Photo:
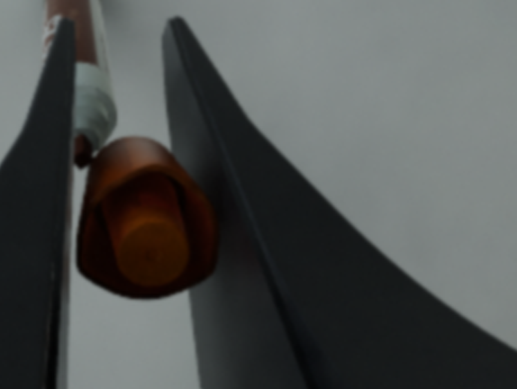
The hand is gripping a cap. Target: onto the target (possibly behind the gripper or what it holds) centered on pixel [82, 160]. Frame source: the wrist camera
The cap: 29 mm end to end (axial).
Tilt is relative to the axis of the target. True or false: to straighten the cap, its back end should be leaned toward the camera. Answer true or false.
false
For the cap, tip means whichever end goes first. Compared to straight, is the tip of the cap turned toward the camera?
No
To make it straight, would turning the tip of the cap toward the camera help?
Yes
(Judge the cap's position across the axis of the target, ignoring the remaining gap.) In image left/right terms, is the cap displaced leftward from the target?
No
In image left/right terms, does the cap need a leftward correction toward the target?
Yes
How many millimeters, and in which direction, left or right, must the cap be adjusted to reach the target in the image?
8.6 mm, left
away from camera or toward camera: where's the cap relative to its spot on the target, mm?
toward camera, 9.6 mm
